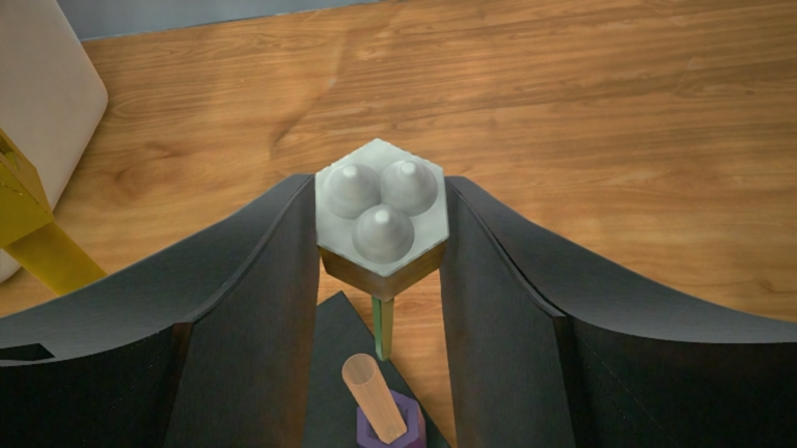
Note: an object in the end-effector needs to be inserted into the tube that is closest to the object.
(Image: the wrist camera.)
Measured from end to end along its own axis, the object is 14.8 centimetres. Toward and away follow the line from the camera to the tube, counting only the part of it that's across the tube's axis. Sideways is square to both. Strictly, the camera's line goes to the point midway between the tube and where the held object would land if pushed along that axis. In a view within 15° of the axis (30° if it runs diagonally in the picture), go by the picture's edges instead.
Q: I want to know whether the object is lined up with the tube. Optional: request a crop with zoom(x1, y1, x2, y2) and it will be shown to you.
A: zoom(320, 300, 450, 430)
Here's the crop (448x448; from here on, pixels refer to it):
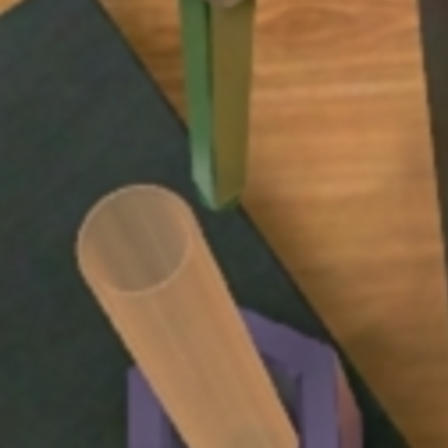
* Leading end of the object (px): [220, 191]
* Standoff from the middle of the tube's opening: 1.1 mm
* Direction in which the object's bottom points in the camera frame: [-0.02, 0.35, 0.94]
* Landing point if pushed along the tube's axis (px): [222, 195]
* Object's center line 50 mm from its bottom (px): [218, 95]
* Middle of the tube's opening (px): [136, 241]

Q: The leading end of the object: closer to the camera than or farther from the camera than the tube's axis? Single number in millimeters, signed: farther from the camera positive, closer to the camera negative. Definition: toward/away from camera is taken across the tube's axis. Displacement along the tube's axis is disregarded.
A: +0.2

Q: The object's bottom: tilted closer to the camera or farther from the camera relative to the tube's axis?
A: Farther

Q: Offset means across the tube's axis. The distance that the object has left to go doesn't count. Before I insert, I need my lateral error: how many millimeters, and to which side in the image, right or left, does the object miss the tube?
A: 9.8 mm, right
